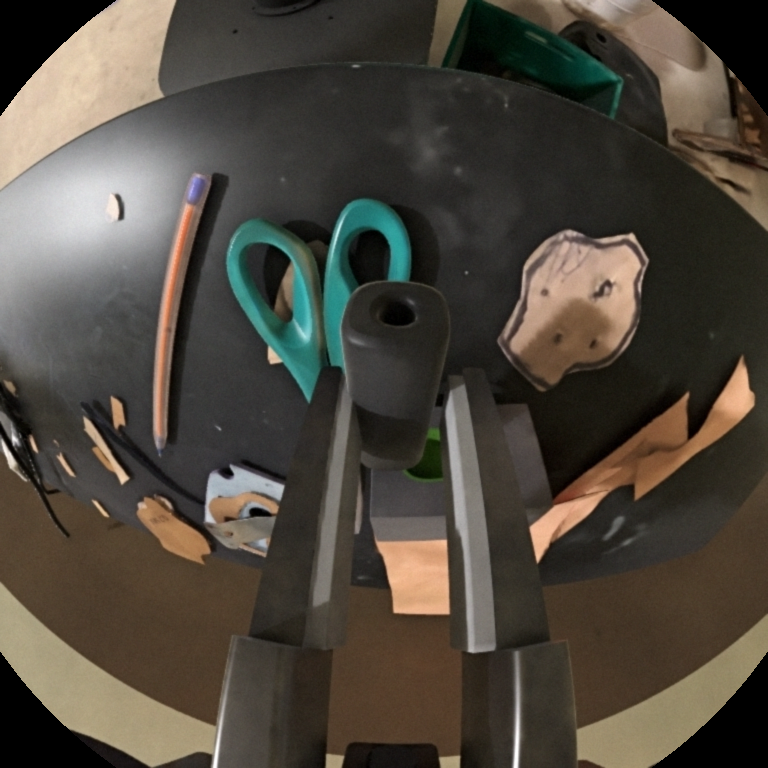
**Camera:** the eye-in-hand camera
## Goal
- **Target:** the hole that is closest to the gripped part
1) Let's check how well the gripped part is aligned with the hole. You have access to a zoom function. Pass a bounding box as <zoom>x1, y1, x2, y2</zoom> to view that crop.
<zoom>210, 220, 540, 550</zoom>
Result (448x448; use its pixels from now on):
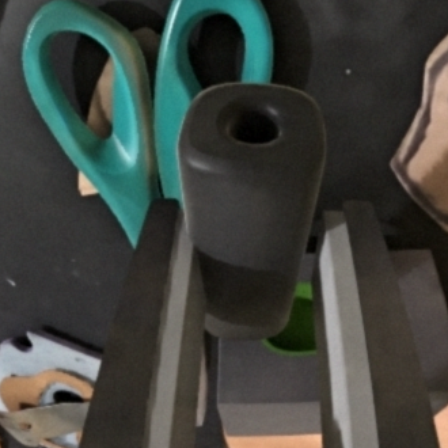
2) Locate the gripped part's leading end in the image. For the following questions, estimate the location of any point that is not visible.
[244, 303]
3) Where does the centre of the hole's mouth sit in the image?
[302, 317]
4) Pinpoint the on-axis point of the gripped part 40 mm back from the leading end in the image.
[254, 171]
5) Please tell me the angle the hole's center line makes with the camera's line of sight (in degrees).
29 degrees
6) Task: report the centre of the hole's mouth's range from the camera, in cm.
10.8 cm
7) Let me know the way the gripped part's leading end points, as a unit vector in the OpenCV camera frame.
[-0.02, 0.57, 0.82]
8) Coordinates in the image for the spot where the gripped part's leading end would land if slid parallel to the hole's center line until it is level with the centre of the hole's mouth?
[247, 338]
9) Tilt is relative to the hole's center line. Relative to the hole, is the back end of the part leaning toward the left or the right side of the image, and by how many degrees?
Toward the right side, 4 degrees
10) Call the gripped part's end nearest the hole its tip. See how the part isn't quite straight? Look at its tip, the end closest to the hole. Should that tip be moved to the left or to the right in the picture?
Right
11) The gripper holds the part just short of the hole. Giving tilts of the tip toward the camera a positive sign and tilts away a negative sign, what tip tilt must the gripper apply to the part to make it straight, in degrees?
+5°
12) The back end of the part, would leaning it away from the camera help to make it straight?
Yes
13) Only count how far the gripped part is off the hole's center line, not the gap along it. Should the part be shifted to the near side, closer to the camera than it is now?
No
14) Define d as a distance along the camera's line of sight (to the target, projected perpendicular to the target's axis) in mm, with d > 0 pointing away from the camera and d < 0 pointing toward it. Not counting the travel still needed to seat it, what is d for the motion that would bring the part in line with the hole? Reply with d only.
7
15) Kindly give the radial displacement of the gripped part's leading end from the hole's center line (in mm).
15 mm
